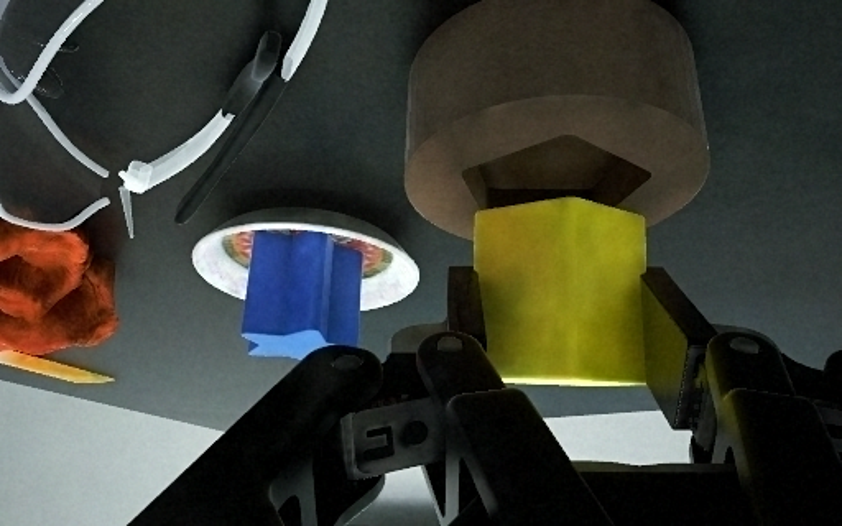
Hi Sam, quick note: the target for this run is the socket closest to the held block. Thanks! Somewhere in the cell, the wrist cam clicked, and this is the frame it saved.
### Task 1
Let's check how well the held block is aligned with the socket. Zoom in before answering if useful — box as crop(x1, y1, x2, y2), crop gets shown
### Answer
crop(420, 40, 780, 400)
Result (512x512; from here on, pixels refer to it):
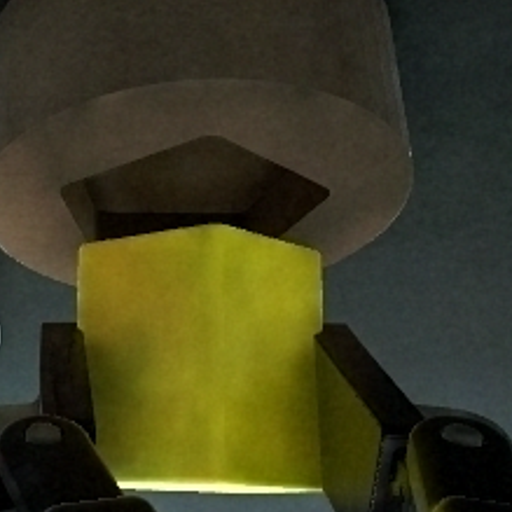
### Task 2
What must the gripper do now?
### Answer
Tilt the held block's tail end 3° right and 12° closer to the camera, pivoting on its leading end. Shift the held block 2.4 mm closer to the camera. Then slide it straight in.
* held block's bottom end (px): [193, 257]
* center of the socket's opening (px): [188, 212]
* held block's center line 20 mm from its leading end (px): [193, 371]
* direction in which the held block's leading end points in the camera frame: [0.04, -0.98, 0.20]
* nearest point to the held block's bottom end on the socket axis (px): [190, 251]
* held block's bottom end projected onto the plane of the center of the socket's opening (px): [191, 218]
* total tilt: 12°
